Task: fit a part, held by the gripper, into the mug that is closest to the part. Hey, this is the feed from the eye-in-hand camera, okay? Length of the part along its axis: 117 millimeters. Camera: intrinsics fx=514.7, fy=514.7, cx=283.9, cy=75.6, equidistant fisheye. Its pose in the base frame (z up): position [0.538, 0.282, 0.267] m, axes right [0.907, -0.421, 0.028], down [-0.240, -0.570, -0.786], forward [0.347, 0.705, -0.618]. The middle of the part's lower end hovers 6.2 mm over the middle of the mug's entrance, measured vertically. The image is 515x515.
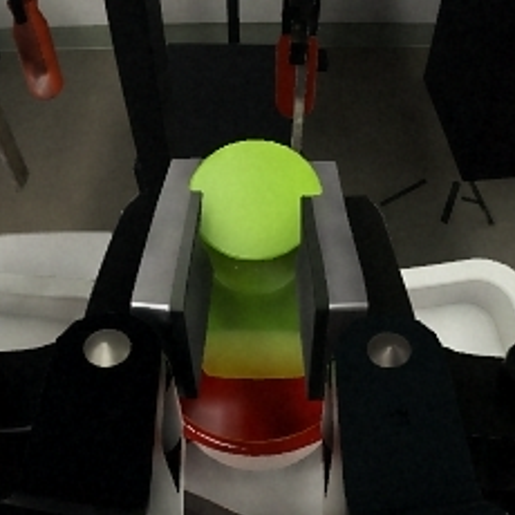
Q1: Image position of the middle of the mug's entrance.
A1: (256, 336)
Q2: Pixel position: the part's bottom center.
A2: (258, 340)
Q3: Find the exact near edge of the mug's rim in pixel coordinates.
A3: (260, 442)
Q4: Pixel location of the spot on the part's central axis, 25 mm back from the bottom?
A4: (257, 326)
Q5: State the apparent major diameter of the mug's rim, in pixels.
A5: 218
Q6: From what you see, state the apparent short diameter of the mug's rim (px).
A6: 193
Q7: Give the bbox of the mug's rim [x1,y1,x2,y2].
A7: [147, 246, 365, 441]
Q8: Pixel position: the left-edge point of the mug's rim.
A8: (146, 336)
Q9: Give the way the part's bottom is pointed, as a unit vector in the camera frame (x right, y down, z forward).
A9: [-0.04, 0.65, 0.76]
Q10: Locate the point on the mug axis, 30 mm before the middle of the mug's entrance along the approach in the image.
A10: (254, 301)
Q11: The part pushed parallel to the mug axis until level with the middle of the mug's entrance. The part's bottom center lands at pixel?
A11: (258, 346)
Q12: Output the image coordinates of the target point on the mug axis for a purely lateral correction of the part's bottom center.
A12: (255, 330)
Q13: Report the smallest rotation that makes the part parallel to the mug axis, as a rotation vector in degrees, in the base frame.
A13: [-11, 4, 0]
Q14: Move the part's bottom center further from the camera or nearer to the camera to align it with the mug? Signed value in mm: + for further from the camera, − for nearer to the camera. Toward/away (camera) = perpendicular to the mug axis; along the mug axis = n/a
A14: 4
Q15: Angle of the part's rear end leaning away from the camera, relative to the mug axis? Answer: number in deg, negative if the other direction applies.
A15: -11.5
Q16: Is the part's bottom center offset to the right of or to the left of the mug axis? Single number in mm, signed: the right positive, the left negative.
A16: 1
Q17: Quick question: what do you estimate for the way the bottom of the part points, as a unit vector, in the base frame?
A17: [0.07, 0.19, -0.98]
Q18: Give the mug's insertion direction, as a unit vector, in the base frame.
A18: [0.00, 0.00, -1.00]
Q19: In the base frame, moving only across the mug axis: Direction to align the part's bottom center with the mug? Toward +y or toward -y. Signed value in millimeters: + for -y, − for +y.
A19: -4
